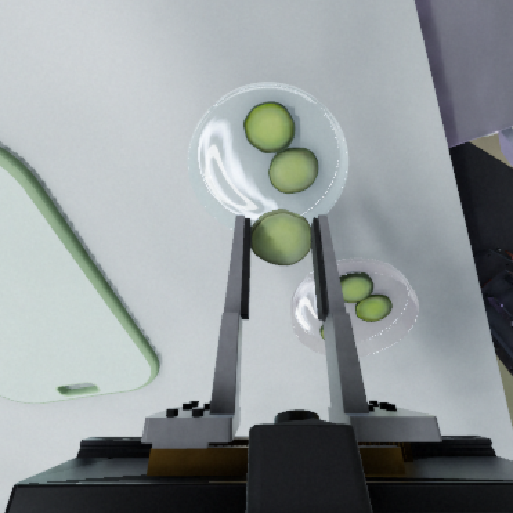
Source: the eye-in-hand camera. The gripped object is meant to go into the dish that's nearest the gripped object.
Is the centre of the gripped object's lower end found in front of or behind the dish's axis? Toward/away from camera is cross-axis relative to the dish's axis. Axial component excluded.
Behind
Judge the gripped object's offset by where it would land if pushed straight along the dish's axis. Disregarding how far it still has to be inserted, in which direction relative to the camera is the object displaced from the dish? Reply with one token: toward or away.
away
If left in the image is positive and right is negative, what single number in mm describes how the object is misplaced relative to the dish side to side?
-5.4 mm
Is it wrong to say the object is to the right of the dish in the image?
No
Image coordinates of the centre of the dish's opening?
[267, 172]
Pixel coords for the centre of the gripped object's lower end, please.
[279, 235]
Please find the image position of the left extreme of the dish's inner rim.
[191, 175]
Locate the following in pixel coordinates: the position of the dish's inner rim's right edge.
[345, 168]
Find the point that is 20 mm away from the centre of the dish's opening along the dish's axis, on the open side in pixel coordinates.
[267, 185]
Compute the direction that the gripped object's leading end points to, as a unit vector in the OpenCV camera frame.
[-0.01, -0.31, 0.95]
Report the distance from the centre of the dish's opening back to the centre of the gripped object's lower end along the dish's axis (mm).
37.2 mm
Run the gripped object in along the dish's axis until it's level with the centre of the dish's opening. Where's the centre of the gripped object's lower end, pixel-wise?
[277, 202]
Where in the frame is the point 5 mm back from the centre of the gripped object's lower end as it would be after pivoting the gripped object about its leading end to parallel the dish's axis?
[280, 241]
